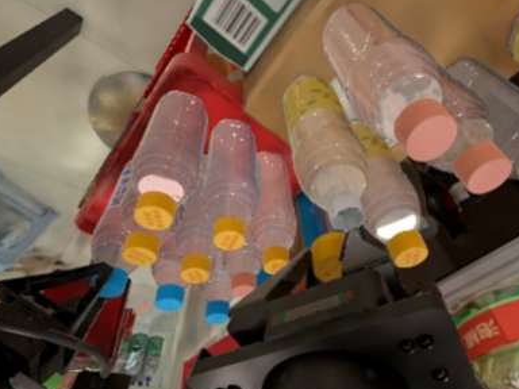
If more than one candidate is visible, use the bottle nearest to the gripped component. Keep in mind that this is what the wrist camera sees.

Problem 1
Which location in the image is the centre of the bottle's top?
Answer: (348, 219)
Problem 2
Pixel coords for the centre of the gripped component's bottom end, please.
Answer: (334, 248)
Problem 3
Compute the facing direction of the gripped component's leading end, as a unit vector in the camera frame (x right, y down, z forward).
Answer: [-0.06, -0.70, 0.71]
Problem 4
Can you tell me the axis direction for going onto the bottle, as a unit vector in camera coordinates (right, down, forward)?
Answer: [-0.16, -0.73, 0.66]
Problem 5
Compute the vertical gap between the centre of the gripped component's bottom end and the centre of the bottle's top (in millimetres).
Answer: 20.0 mm
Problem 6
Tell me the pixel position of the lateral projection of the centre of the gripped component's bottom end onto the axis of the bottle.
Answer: (355, 241)
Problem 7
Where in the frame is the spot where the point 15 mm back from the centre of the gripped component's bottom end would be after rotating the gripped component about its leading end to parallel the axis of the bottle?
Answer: (339, 266)
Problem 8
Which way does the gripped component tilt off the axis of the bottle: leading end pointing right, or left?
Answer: Right
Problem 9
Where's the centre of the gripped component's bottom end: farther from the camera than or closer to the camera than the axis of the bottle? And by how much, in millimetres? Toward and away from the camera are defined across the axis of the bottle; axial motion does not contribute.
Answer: Farther, 0.9 mm
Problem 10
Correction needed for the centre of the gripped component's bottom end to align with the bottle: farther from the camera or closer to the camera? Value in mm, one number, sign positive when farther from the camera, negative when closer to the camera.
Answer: -0.9
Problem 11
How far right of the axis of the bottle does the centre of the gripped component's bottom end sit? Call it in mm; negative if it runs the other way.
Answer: -14.4
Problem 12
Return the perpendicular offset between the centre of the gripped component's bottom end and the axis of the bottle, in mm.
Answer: 14.4 mm
